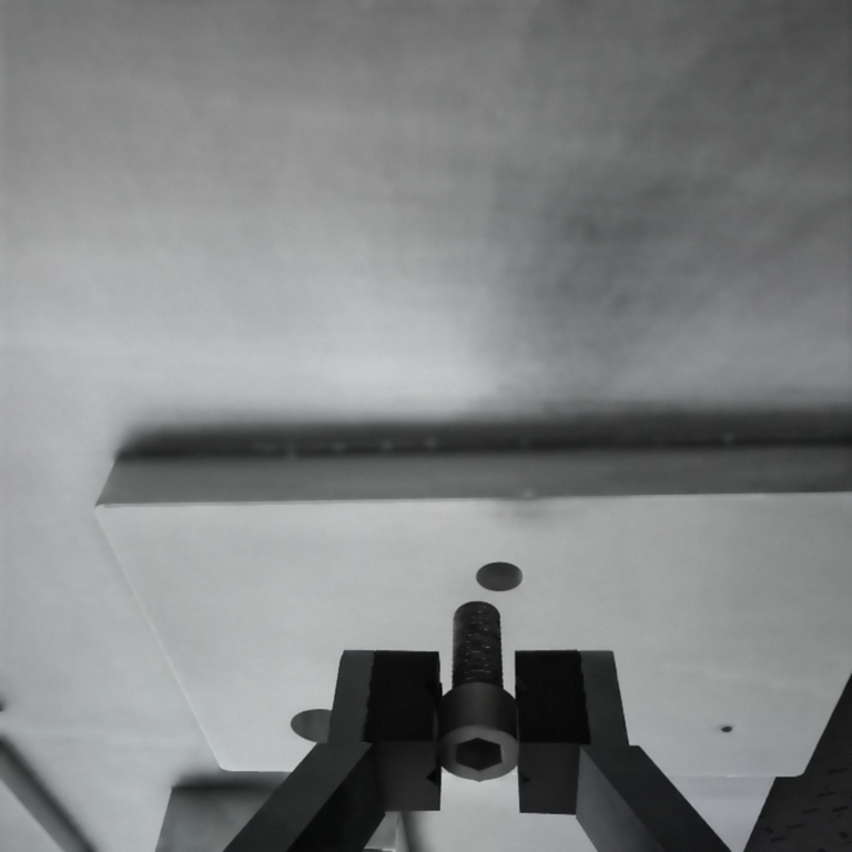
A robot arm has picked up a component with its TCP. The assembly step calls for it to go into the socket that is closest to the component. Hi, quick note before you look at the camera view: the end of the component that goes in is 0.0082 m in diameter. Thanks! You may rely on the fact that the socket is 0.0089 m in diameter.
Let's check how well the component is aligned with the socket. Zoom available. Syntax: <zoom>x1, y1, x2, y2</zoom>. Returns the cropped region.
<zoom>260, 430, 670, 840</zoom>
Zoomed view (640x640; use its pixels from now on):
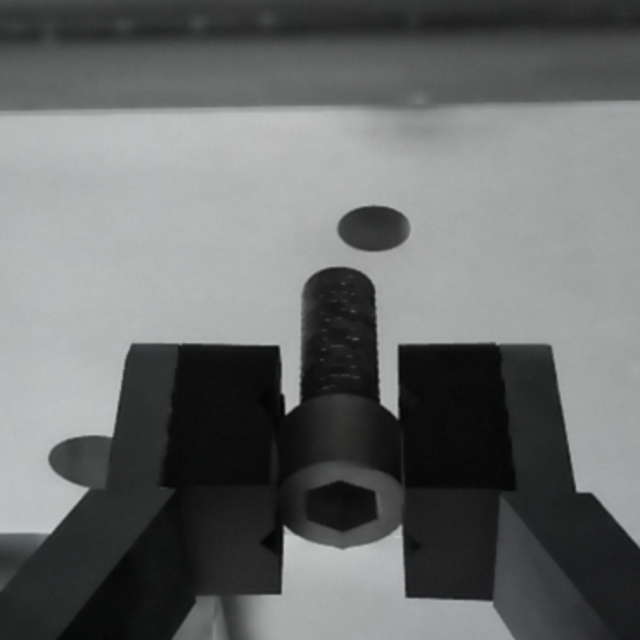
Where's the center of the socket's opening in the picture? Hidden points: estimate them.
[374, 229]
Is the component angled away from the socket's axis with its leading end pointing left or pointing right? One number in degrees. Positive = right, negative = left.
-1
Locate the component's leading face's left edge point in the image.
[301, 290]
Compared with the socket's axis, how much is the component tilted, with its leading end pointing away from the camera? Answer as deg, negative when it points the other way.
+10
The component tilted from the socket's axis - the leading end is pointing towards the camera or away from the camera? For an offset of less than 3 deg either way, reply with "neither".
away
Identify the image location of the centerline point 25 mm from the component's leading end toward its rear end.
[341, 477]
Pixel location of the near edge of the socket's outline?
[374, 206]
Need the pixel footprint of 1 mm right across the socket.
8.0
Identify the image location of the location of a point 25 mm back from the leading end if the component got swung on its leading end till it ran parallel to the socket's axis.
[338, 504]
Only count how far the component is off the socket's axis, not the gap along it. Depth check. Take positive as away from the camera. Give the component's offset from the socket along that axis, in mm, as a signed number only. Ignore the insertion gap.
-9
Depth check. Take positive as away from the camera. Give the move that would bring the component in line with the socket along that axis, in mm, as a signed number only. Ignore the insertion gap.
+9
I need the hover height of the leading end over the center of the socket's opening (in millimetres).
15 mm
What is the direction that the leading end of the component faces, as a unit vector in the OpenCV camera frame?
[0.04, -0.52, 0.85]
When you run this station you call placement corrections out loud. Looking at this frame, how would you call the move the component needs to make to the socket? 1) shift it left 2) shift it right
2
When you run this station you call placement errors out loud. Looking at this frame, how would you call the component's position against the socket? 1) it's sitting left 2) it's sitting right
1
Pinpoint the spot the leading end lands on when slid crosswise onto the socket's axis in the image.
[377, 336]
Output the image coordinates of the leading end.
[338, 290]
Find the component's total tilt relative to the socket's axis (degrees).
10 deg
